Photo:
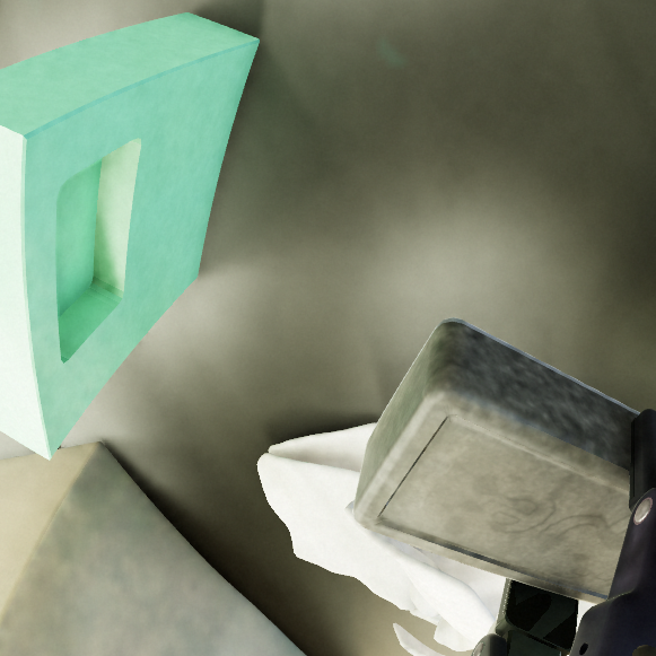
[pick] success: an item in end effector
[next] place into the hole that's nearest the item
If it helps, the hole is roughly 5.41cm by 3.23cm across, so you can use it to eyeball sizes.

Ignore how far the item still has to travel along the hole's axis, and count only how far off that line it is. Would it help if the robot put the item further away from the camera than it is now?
Yes
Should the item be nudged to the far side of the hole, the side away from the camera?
Yes
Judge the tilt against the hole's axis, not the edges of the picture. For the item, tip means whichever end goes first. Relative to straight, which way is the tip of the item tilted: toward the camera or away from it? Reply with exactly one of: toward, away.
toward
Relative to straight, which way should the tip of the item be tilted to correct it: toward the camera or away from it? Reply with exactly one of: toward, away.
away
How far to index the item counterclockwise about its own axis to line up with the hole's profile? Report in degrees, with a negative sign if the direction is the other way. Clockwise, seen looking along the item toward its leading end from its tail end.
+6
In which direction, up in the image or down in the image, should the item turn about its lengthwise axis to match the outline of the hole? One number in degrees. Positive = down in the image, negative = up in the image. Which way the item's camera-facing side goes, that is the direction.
+6
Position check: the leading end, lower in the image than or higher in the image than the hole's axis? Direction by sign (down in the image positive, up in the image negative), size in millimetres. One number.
+6
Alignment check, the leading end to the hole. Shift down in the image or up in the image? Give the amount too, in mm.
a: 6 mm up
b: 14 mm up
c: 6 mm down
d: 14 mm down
a
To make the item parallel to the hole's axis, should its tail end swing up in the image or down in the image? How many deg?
up, 1°
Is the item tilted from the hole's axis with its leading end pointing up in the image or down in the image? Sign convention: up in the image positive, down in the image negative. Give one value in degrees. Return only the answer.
+1
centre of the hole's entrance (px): (94, 253)
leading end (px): (390, 417)
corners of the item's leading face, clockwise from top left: (442, 311), (429, 382), (345, 517), (364, 441)
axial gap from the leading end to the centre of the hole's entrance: 88 mm
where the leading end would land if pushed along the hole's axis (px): (82, 272)
